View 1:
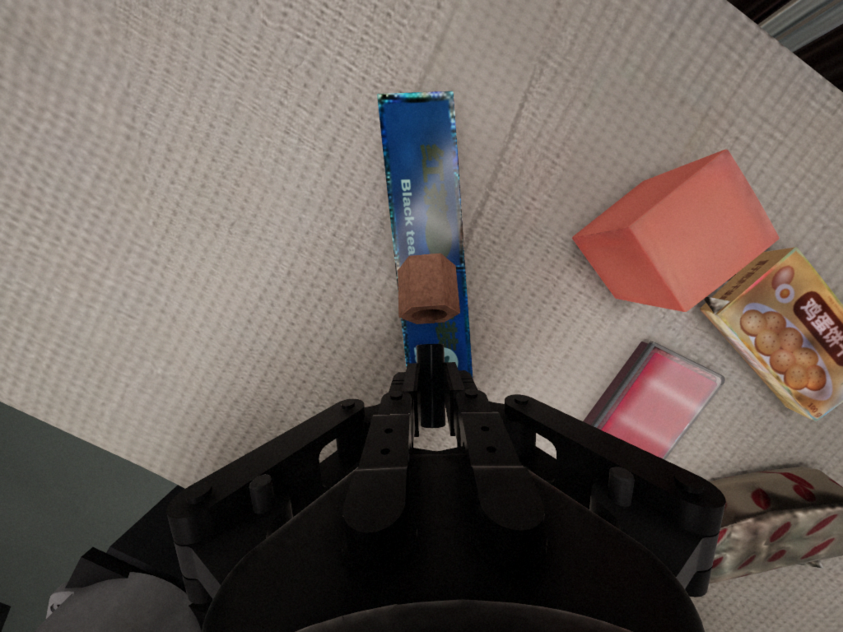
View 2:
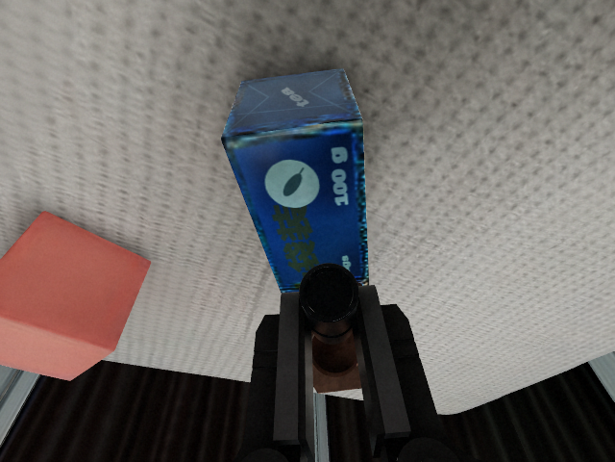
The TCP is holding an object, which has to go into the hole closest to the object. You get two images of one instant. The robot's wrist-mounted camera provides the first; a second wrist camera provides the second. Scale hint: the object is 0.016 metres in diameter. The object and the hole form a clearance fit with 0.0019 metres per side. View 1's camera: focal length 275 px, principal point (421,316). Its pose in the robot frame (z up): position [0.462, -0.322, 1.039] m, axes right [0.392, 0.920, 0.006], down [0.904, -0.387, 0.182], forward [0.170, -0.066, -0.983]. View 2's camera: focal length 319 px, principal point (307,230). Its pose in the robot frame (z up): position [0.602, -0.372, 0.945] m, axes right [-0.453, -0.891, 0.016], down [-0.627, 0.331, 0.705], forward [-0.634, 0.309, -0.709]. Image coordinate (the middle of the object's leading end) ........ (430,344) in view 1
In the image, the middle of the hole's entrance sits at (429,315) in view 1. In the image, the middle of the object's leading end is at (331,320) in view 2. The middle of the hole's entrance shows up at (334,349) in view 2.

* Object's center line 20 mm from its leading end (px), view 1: (431,380)
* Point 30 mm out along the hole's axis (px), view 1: (432,369)
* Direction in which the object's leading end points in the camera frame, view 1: [-0.03, -0.98, 0.18]
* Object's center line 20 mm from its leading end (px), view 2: (330,310)
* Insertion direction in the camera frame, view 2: [0.10, 0.26, 0.96]
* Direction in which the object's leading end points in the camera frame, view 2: [0.09, 0.41, 0.91]
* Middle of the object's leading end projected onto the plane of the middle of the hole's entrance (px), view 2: (332,320)
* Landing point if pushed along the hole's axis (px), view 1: (428,321)
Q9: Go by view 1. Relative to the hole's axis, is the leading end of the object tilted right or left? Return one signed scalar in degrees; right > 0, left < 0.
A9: +1.4
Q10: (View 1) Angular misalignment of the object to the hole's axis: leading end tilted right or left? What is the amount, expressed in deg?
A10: 1.4° right
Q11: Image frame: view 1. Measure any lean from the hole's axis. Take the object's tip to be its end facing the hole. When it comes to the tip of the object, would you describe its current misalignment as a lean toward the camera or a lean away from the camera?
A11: Toward
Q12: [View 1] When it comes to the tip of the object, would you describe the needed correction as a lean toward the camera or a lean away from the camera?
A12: Away
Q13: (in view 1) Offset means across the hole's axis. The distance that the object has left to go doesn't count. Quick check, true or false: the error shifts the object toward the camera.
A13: False
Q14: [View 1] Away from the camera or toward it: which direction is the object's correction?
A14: Toward the camera.
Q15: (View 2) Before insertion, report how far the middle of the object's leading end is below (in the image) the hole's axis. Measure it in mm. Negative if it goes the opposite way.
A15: -10.9
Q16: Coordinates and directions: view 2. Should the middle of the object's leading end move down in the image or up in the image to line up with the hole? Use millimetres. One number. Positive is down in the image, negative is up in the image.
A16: +10.9
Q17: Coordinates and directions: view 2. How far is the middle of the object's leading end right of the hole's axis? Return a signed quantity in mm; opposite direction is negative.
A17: -0.4
